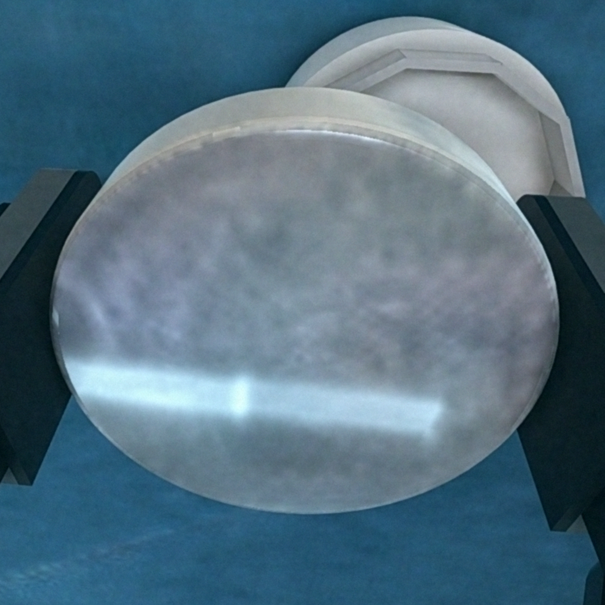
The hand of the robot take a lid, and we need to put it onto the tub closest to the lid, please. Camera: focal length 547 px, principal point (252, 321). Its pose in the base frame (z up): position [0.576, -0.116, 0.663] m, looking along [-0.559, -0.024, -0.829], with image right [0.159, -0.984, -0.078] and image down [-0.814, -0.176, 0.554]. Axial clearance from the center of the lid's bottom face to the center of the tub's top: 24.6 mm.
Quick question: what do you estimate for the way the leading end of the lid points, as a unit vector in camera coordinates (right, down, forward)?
[0.08, -0.61, 0.79]
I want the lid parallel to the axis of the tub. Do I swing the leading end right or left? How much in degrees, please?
Left, 1°
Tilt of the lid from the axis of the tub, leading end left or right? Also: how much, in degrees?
Right, 1°
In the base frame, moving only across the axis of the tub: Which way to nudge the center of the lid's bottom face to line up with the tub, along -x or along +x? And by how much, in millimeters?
+x, 5.6 mm
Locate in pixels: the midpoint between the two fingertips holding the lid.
(299, 247)
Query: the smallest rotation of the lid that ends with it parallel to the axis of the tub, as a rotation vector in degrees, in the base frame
[0, 4, 0]
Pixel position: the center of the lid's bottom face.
(295, 310)
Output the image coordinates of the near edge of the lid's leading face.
(231, 92)
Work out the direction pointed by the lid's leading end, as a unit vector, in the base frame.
[0.06, 0.00, -1.00]
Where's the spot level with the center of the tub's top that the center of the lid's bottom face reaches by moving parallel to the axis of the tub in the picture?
(297, 234)
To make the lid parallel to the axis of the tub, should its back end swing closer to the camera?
Yes
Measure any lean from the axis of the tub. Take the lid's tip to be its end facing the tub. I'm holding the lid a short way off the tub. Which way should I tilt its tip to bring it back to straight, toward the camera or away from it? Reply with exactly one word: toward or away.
away
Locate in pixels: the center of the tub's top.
(416, 224)
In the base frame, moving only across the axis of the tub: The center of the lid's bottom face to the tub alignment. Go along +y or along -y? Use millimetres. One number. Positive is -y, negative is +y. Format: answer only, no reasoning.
19.2
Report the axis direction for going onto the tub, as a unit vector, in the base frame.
[0.00, 0.00, -1.00]
